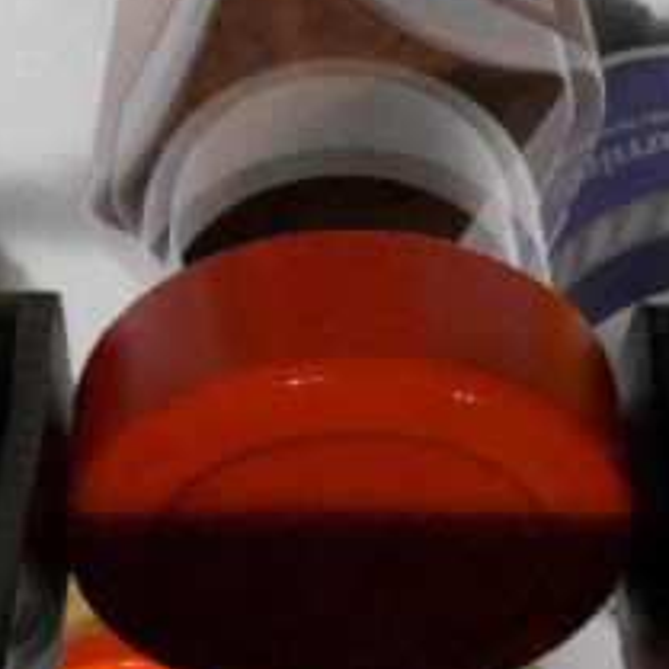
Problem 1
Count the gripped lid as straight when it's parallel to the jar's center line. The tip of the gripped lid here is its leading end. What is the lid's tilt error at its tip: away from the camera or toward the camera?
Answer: The tip is off by 7° toward the camera.
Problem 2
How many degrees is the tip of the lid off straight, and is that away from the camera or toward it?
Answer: 7°, toward the camera
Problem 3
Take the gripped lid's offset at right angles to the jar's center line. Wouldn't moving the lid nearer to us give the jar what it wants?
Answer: No
